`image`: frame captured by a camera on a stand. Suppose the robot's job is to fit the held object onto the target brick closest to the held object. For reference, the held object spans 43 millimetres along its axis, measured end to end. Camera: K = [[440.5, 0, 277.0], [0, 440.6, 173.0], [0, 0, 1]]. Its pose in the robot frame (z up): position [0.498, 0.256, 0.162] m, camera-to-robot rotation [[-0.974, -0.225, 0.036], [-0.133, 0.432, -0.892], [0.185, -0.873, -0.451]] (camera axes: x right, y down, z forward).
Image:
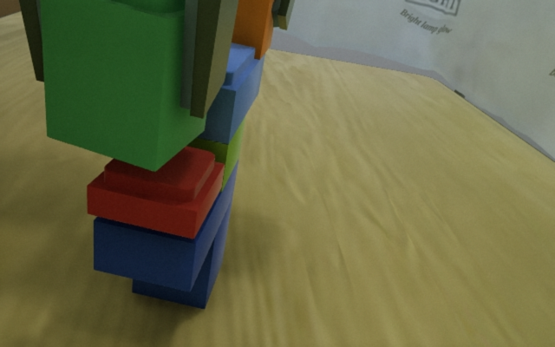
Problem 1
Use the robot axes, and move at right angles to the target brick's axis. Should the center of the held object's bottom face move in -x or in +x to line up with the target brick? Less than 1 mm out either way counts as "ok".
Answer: -x
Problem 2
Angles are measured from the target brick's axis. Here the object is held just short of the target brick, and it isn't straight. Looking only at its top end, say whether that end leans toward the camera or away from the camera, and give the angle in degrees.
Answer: Toward the camera, 2°
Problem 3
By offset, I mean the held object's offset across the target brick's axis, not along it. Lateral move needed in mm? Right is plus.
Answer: 9.3 mm
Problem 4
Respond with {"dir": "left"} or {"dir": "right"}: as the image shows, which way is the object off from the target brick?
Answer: {"dir": "left"}
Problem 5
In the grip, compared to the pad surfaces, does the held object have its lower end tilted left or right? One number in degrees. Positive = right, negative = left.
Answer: 0
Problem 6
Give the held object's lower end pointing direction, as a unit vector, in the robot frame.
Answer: [0.02, -0.02, -1.00]
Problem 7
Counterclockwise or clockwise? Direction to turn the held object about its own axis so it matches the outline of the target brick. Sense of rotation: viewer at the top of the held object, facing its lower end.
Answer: counterclockwise
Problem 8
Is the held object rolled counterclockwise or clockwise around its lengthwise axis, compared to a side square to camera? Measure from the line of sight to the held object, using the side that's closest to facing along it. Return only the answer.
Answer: clockwise
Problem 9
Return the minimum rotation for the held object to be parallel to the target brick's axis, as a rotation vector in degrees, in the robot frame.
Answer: [1, 1, 0]
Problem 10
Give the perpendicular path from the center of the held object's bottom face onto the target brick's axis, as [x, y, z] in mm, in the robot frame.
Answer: [-9.1, -2.1, 0.0]
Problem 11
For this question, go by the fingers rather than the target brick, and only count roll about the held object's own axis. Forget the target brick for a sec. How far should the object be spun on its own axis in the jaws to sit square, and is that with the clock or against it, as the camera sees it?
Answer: 9 degrees against the clock
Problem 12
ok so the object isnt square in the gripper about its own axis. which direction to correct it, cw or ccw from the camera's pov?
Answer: ccw
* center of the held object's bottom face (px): (132, 133)
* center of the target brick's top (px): (163, 159)
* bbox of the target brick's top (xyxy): [99, 134, 218, 190]
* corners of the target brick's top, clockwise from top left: (99, 168), (139, 134), (218, 152), (193, 190)
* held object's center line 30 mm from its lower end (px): (138, 30)
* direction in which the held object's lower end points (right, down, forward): [-0.20, 0.86, 0.47]
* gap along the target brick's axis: 7.4 mm
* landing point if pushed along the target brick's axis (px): (131, 156)
